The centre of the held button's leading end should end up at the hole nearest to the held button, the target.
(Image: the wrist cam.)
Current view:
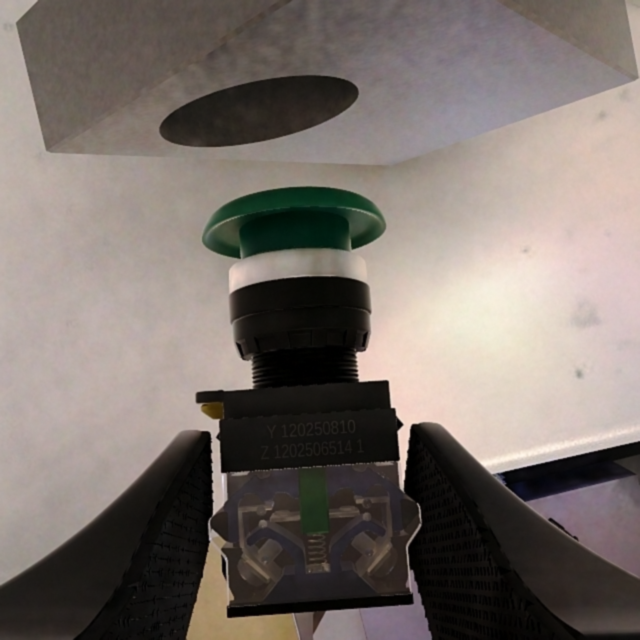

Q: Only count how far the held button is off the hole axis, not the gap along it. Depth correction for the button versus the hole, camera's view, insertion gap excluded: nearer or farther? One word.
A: farther
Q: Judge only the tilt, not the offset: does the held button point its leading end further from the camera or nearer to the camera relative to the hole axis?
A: Further
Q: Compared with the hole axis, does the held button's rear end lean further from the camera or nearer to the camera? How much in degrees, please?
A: 12° nearer
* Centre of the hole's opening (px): (260, 116)
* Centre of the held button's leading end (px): (295, 211)
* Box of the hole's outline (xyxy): [159, 75, 358, 147]
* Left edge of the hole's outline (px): (161, 136)
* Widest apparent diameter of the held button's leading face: 162 px
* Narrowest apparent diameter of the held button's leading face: 55 px
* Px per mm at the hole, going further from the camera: 1.4
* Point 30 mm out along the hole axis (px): (289, 252)
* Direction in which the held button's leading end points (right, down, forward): [-0.07, -0.98, 0.16]
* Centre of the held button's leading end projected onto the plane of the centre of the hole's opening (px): (273, 109)
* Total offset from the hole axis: 4 mm
